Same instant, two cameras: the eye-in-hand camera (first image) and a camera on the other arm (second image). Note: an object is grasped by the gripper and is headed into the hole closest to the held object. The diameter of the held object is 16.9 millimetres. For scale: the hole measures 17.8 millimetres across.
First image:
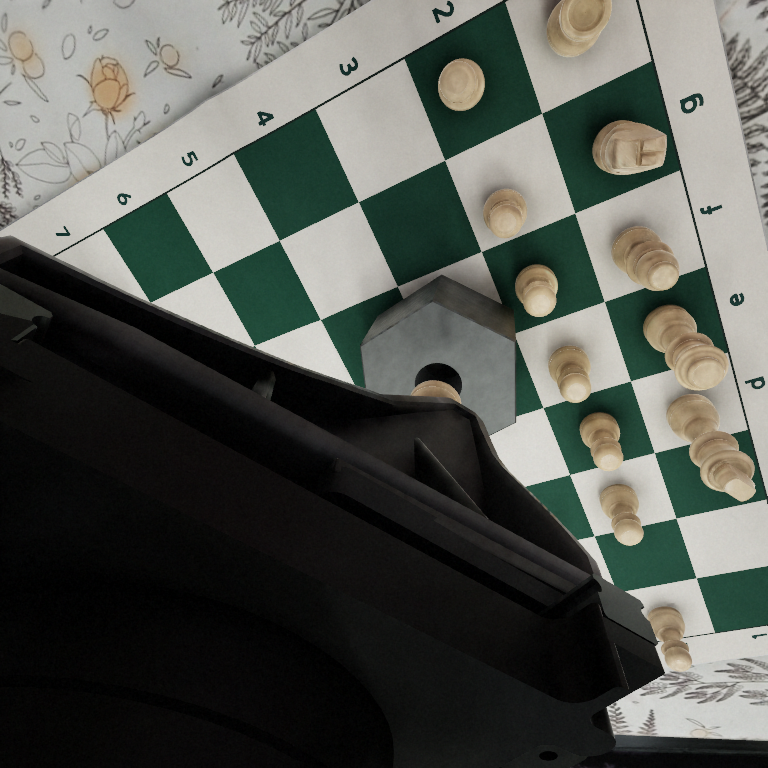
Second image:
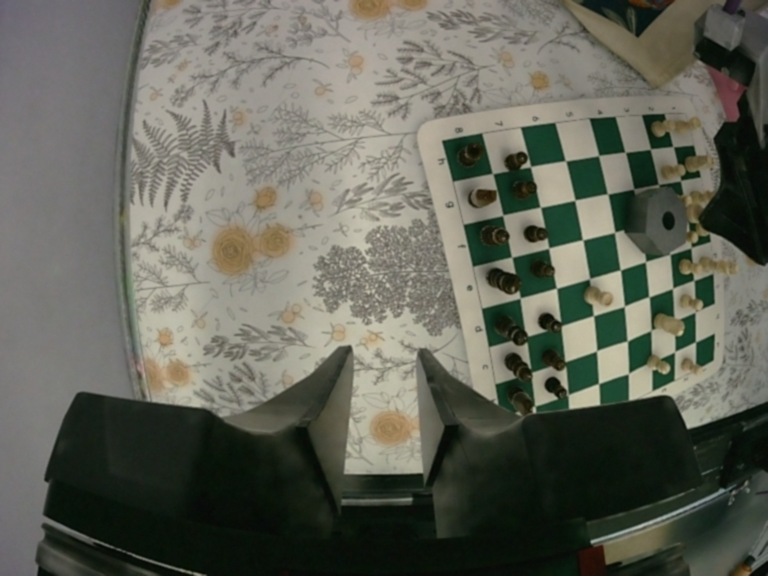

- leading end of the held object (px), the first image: (435, 403)
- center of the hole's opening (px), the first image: (438, 384)
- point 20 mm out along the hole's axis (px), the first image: (432, 409)
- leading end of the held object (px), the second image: (692, 213)
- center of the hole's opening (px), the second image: (668, 220)
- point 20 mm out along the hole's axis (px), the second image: (682, 220)
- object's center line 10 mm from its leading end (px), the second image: (699, 213)
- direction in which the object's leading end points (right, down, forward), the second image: [0.01, -0.16, 0.99]
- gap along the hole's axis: 30 mm
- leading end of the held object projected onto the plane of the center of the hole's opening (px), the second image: (670, 213)
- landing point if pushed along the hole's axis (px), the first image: (443, 366)

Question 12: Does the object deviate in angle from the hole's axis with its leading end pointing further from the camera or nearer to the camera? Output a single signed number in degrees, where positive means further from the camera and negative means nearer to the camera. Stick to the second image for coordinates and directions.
1

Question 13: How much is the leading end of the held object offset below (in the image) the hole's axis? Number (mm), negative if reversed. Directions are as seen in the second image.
-7

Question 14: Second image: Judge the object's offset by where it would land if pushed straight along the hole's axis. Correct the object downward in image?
Yes

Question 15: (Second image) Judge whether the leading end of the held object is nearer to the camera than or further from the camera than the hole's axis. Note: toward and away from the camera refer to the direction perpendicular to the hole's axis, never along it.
further

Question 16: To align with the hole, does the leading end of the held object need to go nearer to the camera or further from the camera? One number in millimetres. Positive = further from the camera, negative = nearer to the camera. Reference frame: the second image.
-4

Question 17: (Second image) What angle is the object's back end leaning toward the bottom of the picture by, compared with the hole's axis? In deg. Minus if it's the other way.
1

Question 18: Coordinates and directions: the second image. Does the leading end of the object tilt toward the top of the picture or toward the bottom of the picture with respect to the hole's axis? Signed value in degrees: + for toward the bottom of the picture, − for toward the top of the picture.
-1

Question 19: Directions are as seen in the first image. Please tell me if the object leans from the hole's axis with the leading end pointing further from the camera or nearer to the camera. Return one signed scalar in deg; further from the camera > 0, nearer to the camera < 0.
-1

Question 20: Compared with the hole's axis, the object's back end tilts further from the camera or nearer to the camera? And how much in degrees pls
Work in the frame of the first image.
further, 1 degree
